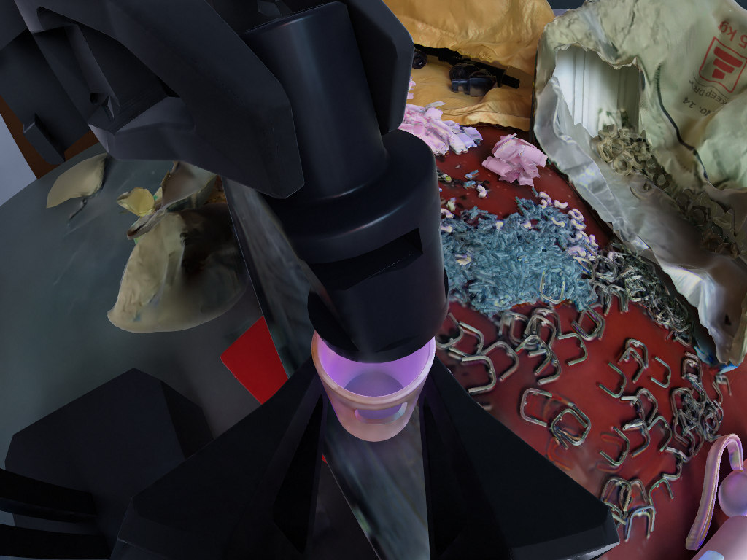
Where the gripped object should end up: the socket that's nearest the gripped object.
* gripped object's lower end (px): (380, 303)
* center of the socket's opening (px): (373, 342)
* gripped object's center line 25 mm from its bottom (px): (346, 204)
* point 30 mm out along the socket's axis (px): (372, 267)
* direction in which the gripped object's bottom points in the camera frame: [0.22, 0.63, 0.75]
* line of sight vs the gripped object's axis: 37.7 degrees
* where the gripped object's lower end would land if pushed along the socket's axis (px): (379, 344)
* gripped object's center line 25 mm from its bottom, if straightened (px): (382, 208)
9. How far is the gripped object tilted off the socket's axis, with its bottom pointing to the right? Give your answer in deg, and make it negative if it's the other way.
12.4
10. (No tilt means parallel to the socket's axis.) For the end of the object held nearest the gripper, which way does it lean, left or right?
left
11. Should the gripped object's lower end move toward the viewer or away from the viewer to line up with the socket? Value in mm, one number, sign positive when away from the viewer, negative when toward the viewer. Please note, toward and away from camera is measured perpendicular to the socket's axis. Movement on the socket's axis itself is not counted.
0.6
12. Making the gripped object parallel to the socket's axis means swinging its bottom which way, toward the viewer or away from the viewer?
away
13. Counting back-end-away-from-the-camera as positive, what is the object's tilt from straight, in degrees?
3.8 degrees
